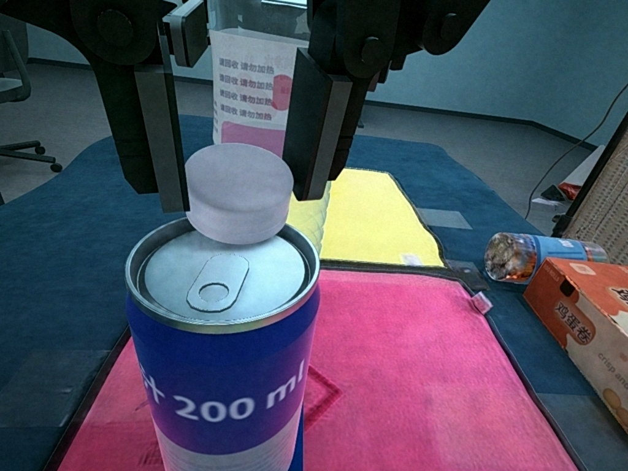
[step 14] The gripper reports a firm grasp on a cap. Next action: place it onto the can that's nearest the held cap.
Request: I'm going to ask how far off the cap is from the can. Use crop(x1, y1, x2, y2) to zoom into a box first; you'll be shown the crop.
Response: crop(30, 60, 360, 390)
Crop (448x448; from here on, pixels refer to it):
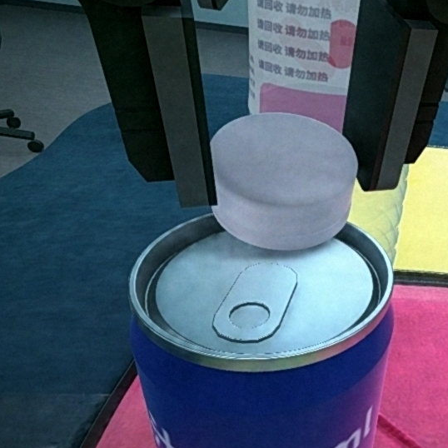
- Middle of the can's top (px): (270, 274)
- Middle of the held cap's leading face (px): (283, 200)
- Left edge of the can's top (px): (155, 277)
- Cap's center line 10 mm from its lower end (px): (285, 167)
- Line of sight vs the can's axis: 53 degrees
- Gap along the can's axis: 6 mm
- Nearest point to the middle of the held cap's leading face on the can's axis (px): (270, 251)
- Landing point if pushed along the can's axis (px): (283, 221)
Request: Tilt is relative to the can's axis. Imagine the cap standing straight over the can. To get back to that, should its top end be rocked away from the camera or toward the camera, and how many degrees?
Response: Away from the camera, 14 degrees.
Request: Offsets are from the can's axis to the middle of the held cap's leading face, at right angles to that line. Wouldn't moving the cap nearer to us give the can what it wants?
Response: Yes
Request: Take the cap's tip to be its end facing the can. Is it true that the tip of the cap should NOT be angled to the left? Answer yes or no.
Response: yes
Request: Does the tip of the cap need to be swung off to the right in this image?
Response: Yes.
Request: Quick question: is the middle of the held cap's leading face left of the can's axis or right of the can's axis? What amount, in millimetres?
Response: 3 mm right
